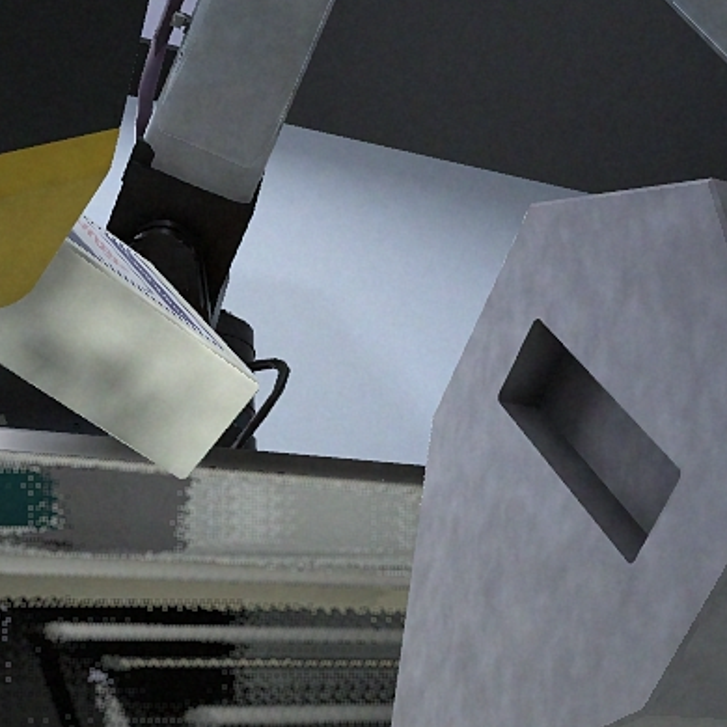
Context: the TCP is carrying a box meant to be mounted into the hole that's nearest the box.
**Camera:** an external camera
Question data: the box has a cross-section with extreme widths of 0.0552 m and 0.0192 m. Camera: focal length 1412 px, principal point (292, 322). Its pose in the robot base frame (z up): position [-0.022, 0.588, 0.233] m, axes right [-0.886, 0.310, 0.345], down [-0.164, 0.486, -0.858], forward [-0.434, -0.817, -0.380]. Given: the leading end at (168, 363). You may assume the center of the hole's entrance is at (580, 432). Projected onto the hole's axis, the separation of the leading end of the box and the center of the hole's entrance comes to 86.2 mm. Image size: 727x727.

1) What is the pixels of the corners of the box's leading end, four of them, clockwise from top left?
(153, 264), (266, 386), (186, 484), (87, 345)
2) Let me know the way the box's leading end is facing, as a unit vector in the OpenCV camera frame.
[0.67, 0.52, 0.53]
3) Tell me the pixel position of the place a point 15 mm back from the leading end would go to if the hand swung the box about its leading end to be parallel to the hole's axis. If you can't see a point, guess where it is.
(82, 349)
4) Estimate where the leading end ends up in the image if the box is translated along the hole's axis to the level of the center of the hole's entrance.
(580, 431)
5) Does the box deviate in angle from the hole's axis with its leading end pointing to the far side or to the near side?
far side
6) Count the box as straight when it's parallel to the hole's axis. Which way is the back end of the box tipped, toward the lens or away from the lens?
Toward the lens
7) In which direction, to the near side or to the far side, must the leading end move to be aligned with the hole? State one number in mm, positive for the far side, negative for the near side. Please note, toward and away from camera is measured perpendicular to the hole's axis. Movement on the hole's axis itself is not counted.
0.1
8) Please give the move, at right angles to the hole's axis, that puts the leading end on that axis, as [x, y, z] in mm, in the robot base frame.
[0.0, 0.0, -0.2]
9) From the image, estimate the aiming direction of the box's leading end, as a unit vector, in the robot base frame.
[-0.91, 0.02, -0.41]
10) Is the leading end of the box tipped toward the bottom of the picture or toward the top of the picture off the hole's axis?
down
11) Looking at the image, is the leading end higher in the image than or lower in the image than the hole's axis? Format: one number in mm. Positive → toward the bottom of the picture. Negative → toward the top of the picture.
-0.2
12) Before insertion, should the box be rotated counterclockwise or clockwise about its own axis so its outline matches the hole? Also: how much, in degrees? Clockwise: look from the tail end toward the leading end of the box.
9° clockwise
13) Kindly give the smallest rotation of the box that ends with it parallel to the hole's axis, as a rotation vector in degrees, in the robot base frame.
[0, 24, 1]
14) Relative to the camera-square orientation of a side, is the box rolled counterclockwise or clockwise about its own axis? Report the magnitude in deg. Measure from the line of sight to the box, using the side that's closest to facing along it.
8° clockwise
